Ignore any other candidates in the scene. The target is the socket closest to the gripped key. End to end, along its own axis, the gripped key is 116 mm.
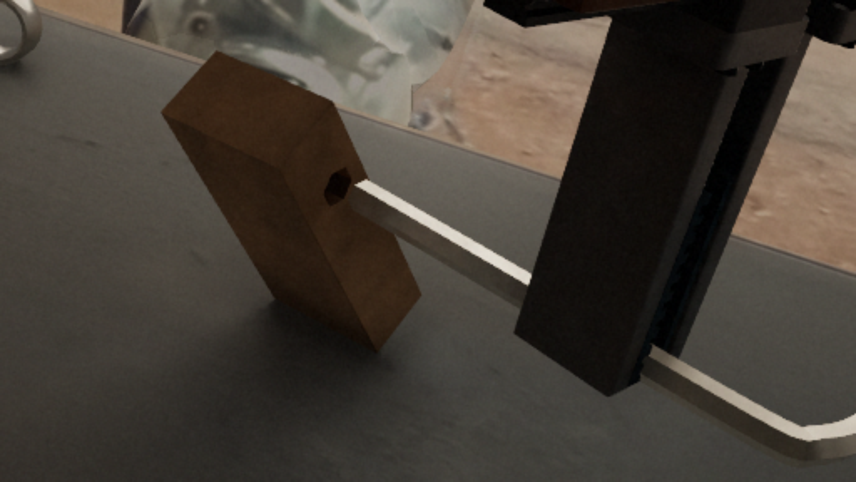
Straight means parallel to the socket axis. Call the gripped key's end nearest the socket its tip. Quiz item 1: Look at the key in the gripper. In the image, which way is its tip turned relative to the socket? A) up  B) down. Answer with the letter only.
A
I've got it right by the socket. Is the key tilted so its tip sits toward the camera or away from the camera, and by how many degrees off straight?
Tip away from the camera, 2°
